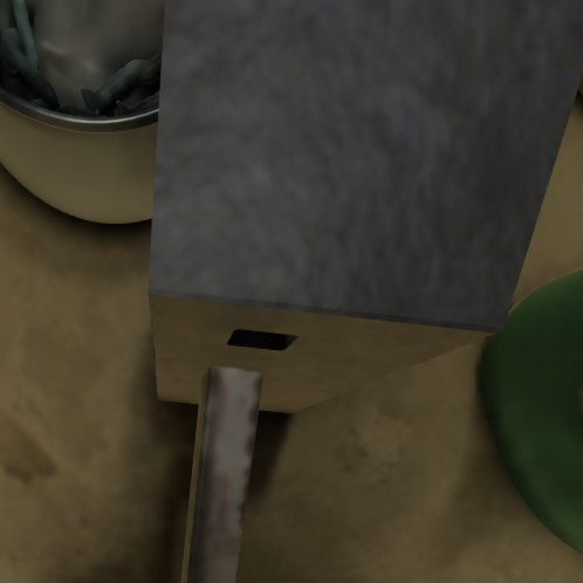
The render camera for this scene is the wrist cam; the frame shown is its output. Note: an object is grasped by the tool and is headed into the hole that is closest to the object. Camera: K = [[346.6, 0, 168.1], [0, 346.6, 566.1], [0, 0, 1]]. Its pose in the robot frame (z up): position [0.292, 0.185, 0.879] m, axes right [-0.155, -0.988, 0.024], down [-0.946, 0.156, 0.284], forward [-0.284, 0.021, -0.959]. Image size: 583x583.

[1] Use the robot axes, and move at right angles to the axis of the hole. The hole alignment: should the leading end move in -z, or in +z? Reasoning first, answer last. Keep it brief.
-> Move right ≈ 3.9 mm, along [-0.24, -0.95, 0.20]
Move away from the camera ≈ 1.6 mm, along [-0.05, -0.19, -0.98]
z: 3.9 × 0.2 + 1.6 × -0.98 = -0.8 mm
=> -z
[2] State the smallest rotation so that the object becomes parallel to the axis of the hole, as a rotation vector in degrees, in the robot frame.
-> [-1, -3, 0]
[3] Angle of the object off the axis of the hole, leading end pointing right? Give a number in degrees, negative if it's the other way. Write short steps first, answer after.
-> Leading end at [232, 372]
30 mm back along its center line: [210, 555]
If it were straight, that would be at [209, 553]
The difference has a component of 1.3 px right
At about 5.5 px/mm, that's 1.3 / 5.5 = 0.2 mm
Its rear end leans asin(0.2 / 30) = 0° that way
=> 0
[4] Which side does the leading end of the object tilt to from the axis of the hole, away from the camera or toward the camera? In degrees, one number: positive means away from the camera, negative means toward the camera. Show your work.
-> If it were straight, the object would be seen about 77° from end-on
It's seen about 73° from end-on
Its rear end leans 77 - 73 = 4° toward the camera, so its leading end points away from the camera
=> +4
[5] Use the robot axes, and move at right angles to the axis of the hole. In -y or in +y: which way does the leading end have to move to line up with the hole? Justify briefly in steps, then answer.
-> Move right ≈ 3.9 mm, along [-0.24, -0.95, 0.20]
Move away from the camera ≈ 1.6 mm, along [-0.05, -0.19, -0.98]
y: 3.9 × -0.95 + 1.6 × -0.19 = -4.0 mm
=> -y
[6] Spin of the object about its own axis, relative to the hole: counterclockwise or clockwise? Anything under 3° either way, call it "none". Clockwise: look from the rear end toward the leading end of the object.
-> clockwise
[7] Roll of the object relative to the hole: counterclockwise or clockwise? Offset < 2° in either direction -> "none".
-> clockwise
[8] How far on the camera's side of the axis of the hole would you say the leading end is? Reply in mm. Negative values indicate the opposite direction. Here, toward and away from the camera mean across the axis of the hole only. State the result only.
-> +1.6
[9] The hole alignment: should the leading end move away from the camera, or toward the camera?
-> away
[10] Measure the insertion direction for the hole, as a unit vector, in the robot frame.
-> [0.97, -0.24, 0.00]
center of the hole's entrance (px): [260, 340]
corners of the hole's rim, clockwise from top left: [234, 328], [299, 335], [283, 351], [226, 345]
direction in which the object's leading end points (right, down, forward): [0.09, -0.97, -0.23]
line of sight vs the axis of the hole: 73°
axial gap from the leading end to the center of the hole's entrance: 5.2 mm
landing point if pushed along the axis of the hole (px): [236, 336]
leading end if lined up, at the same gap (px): [255, 376]
